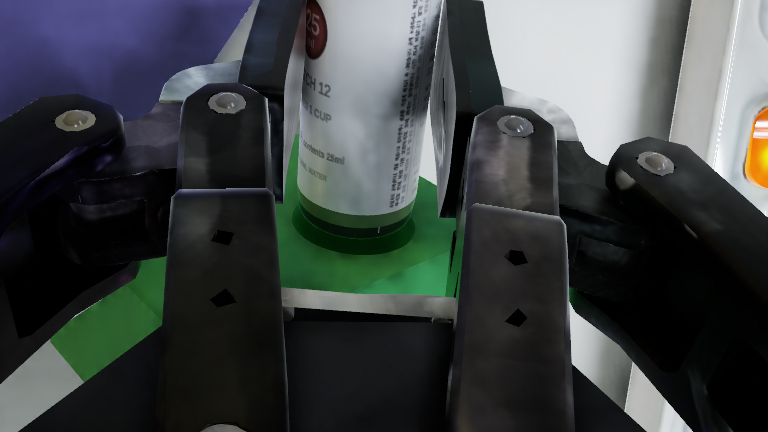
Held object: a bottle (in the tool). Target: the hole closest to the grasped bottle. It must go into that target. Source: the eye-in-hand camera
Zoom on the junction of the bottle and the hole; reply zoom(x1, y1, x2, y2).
zoom(180, 0, 610, 430)
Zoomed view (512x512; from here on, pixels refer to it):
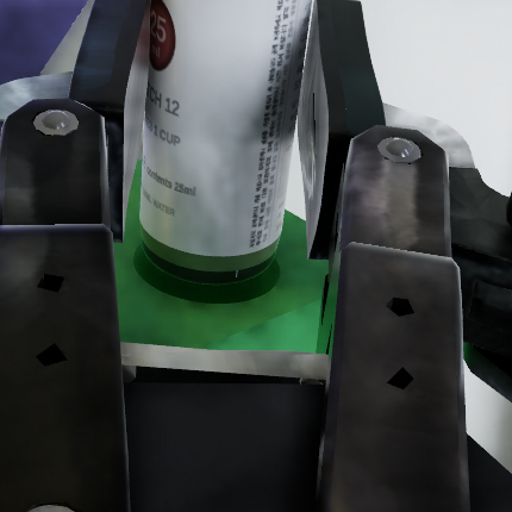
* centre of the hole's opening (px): [207, 263]
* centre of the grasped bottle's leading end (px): [208, 254]
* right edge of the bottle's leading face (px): [273, 260]
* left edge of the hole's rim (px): [133, 255]
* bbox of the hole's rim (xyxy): [133, 228, 280, 303]
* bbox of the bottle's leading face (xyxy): [142, 221, 273, 290]
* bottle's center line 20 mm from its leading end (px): [217, 149]
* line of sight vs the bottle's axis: 59°
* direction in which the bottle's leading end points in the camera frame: [-0.10, 0.85, 0.52]
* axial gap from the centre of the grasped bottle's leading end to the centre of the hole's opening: 2 mm
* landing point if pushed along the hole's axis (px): [207, 262]
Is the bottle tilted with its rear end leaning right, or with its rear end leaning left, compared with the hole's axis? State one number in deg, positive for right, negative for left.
-1
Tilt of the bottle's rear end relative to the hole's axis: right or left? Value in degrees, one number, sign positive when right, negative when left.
-1
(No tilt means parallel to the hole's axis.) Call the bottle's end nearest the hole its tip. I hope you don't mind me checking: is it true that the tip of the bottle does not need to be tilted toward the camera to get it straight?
No
